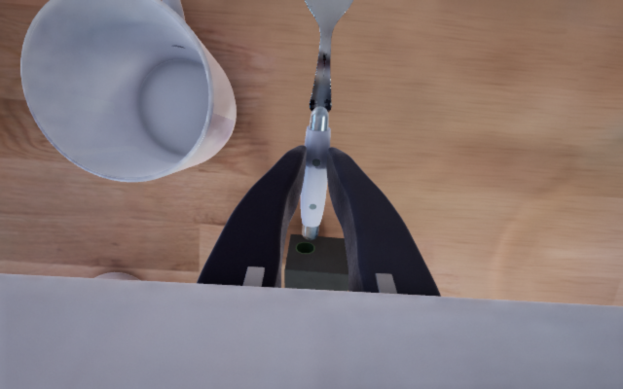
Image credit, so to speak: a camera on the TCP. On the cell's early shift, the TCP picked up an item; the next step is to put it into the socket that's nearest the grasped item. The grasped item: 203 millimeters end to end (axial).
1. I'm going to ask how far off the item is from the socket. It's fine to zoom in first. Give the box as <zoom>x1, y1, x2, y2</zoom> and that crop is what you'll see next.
<zoom>250, 180, 350, 280</zoom>
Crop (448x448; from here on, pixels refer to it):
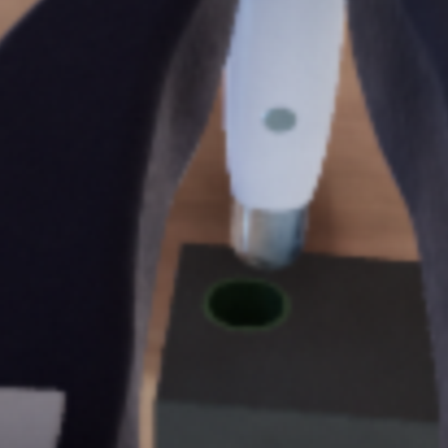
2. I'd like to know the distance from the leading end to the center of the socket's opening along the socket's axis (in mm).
11
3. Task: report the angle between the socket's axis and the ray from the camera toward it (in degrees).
41
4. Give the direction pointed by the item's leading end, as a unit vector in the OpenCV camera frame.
[-0.06, 0.79, 0.60]
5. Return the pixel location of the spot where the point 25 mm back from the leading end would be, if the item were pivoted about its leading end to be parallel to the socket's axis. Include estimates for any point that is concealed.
(275, 155)
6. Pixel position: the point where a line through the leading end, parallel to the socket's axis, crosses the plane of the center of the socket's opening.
(263, 305)
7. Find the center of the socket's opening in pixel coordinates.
(246, 304)
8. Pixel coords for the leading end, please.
(266, 262)
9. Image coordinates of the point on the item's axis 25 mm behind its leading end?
(274, 156)
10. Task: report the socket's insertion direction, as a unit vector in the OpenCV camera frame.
[-0.06, 0.80, 0.60]
